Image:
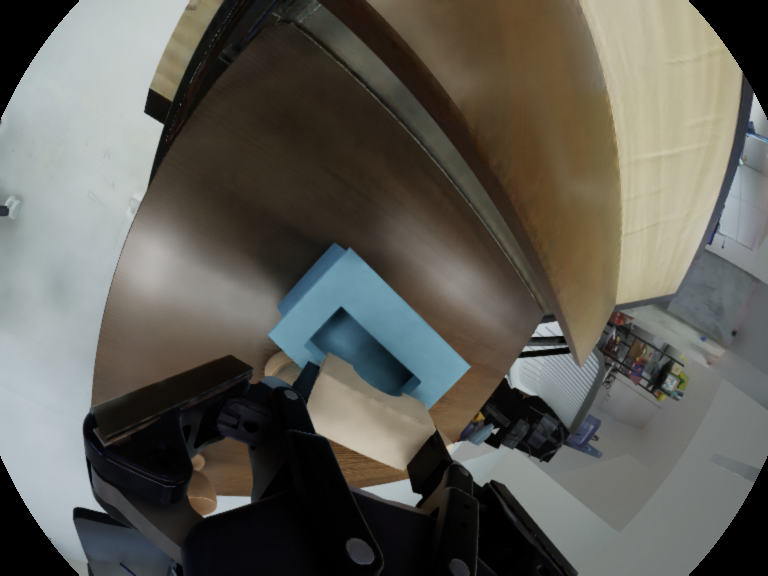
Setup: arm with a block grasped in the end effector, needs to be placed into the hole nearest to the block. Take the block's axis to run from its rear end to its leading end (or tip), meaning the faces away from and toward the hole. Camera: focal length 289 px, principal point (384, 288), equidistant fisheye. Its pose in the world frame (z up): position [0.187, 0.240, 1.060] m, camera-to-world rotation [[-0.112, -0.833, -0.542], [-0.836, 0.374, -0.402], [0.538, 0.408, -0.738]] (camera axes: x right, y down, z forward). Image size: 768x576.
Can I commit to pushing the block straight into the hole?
Not yet. Swing the block's rear end 4° closer to the camera, pivoting on its leading end. Twist it 13° clockwise, as seen from its rear end. Move the block 19.2 mm closer to the camera. Then guide it straight in.
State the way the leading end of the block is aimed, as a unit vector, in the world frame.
[-0.47, -0.37, -0.80]
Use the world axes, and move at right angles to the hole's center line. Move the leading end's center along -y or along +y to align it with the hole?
-y
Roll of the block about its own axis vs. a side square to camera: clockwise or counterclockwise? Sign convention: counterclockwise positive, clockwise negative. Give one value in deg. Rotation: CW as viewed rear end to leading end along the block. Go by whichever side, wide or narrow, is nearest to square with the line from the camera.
-31
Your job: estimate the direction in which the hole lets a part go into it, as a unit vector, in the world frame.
[-0.52, -0.34, -0.78]
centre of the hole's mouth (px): (363, 365)
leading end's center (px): (364, 399)
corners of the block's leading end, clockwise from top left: (328, 350), (424, 402), (396, 440), (302, 393)
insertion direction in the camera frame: [-0.07, -0.01, 1.00]
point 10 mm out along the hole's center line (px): (363, 370)
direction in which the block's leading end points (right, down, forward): [-0.07, -0.07, 0.99]
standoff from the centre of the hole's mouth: 3.4 mm
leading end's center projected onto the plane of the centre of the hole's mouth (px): (364, 397)
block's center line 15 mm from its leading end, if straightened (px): (364, 411)
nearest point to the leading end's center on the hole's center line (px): (363, 366)
